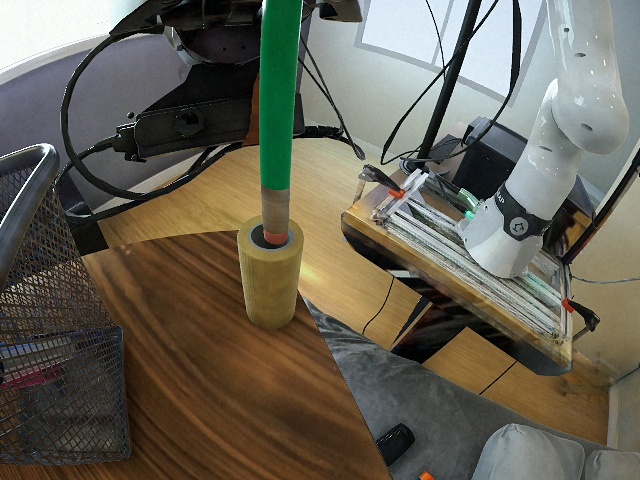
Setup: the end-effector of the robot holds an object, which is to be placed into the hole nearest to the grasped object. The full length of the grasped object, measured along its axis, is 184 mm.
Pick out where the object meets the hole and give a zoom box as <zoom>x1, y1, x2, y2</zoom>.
<zoom>210, 170, 340, 300</zoom>
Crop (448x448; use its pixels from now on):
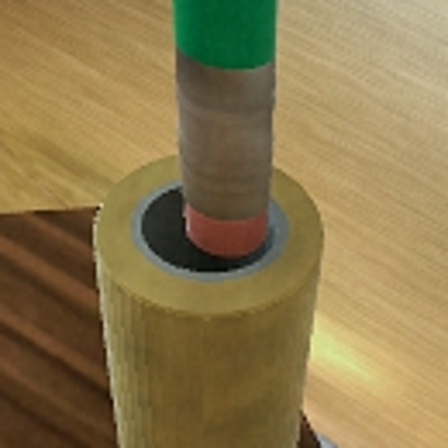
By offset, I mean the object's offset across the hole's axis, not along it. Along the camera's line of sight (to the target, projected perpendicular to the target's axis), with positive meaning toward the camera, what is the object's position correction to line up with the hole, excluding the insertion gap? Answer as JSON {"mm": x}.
{"mm": -2.7}
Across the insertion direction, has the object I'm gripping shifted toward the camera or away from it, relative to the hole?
It has shifted toward the camera.
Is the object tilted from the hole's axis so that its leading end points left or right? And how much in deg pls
right, 1.4 deg
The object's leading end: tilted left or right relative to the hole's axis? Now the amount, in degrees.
right, 1.4 deg
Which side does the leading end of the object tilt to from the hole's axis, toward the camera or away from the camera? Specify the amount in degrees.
toward, 0.4 deg
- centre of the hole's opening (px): (209, 225)
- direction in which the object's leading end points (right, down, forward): [-0.11, 0.70, 0.70]
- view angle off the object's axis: 45.0 deg
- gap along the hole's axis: 0.11 cm
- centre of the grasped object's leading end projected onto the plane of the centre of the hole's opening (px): (226, 243)
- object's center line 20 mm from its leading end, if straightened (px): (232, 90)
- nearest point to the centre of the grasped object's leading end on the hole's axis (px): (209, 218)
